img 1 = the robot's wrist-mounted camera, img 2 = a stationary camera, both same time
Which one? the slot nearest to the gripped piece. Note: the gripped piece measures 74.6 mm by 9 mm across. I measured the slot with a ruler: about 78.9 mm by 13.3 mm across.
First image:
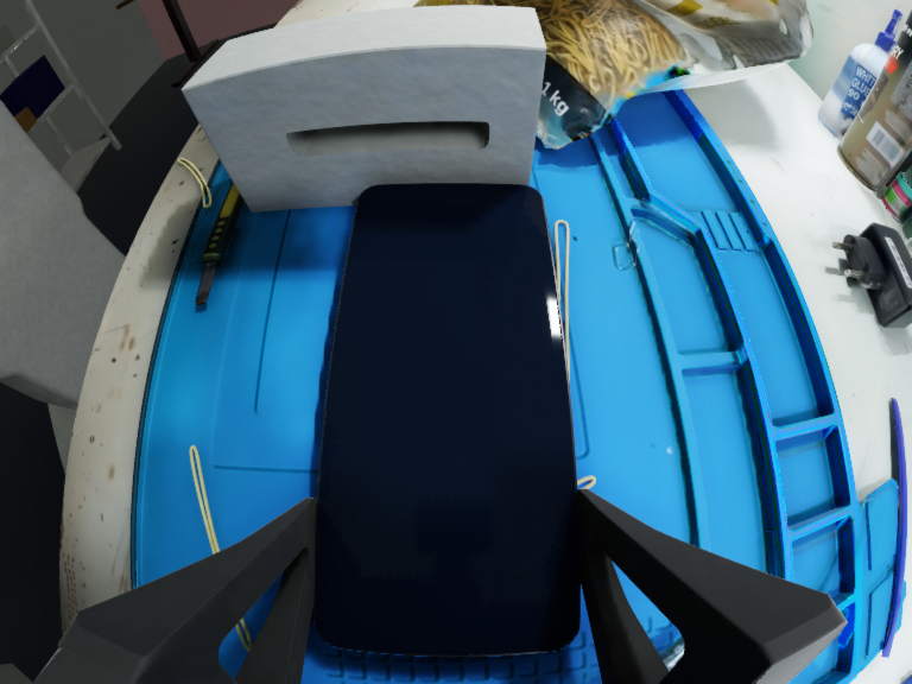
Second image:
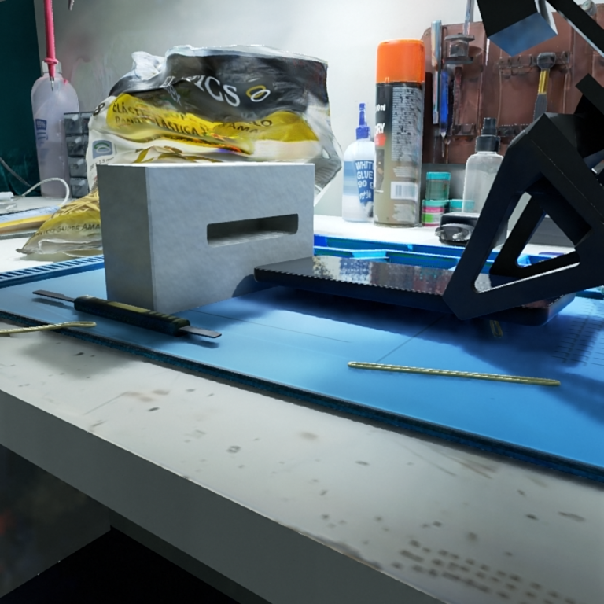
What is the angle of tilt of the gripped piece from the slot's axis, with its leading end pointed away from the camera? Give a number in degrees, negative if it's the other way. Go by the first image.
1

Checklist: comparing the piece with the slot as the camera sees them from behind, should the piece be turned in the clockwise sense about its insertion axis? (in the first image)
No

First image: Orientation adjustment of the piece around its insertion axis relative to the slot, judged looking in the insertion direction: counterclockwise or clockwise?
counterclockwise

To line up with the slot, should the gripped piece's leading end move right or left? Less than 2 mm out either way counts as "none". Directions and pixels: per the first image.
Left

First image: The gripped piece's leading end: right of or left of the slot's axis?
Right

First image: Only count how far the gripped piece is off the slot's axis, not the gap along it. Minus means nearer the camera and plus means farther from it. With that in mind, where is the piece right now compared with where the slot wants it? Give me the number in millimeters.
+20 mm

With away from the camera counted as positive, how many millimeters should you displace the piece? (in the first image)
-20 mm

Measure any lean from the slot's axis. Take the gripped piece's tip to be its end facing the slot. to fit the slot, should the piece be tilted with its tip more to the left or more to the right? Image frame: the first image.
right
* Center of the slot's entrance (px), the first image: (383, 137)
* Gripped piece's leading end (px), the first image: (450, 188)
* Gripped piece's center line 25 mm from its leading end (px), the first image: (449, 234)
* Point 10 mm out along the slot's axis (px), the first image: (379, 153)
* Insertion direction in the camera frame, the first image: [0.06, -0.91, 0.41]
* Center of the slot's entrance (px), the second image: (256, 229)
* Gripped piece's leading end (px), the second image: (286, 266)
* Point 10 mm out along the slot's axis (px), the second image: (269, 230)
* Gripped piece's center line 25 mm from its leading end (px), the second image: (318, 271)
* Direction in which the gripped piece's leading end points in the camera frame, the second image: [-0.81, -0.14, 0.57]
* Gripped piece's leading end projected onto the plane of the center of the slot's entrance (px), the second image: (283, 266)
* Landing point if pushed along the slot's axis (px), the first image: (451, 184)

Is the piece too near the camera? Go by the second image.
No
